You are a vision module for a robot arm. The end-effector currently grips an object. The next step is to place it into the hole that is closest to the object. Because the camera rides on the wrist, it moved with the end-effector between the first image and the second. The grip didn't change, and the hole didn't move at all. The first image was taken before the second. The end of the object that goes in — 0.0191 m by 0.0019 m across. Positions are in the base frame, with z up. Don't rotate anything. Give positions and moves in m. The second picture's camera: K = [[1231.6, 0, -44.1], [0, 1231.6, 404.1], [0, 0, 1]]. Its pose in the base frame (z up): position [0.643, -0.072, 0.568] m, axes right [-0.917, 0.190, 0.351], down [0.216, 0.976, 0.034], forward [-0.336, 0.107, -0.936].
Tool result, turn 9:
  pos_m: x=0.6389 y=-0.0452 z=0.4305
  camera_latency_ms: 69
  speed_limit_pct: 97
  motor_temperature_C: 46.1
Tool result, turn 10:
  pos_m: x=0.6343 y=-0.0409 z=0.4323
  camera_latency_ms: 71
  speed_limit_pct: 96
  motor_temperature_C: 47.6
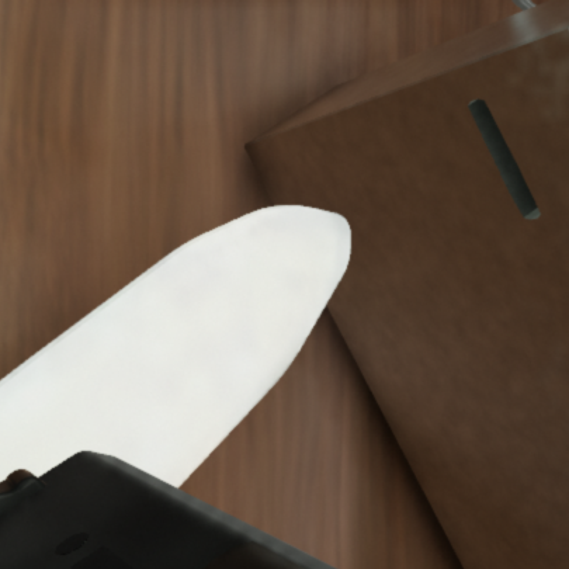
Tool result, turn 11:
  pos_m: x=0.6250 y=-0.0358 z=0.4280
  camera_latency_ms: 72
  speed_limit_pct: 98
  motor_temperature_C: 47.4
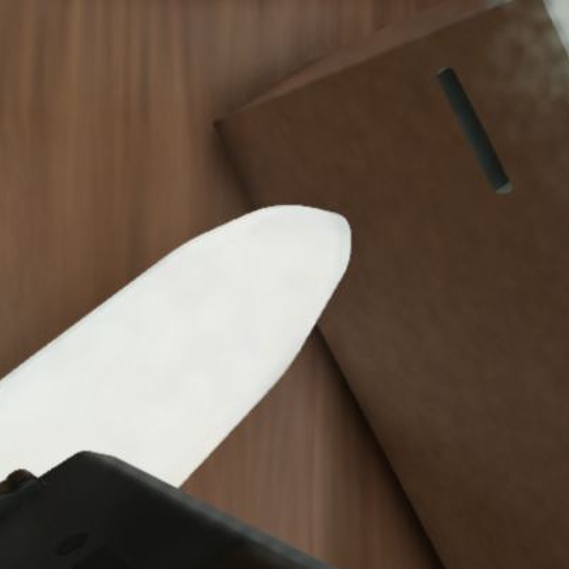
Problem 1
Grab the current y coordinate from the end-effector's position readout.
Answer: -0.0358
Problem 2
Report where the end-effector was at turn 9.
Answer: x=0.6389 y=-0.0452 z=0.4305
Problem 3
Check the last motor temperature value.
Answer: 47.4 C
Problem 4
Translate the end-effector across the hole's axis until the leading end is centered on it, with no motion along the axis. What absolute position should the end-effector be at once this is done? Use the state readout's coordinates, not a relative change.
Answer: x=0.6252 y=-0.0365 z=0.4284
